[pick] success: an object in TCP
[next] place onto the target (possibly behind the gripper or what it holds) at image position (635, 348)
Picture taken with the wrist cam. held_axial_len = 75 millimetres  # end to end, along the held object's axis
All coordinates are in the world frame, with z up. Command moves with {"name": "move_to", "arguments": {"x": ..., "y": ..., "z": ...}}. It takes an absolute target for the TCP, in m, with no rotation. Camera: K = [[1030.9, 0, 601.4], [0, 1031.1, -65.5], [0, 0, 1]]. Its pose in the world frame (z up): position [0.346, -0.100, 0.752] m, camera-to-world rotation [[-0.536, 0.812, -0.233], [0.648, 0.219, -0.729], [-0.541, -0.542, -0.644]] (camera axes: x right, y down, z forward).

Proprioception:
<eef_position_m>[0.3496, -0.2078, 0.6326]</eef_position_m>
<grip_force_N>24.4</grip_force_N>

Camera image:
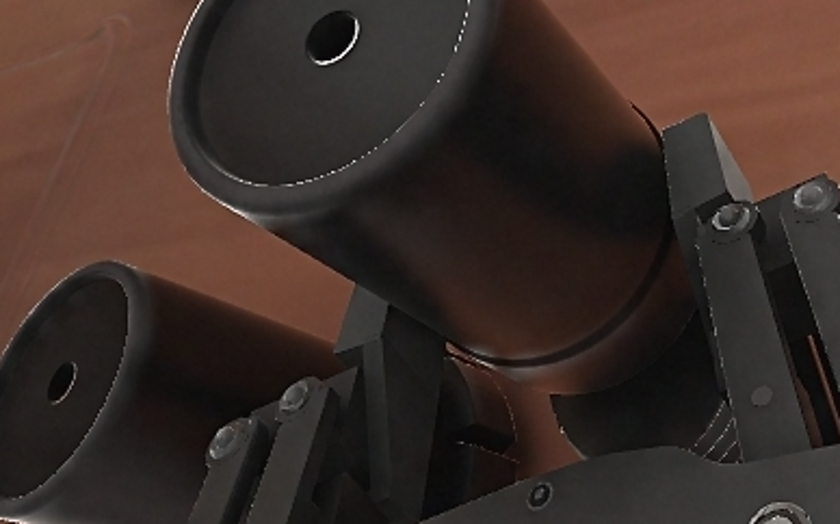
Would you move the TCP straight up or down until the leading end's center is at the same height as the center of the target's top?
{"name": "move_to", "arguments": {"x": 0.3496, "y": -0.2078, "z": 0.6219}}
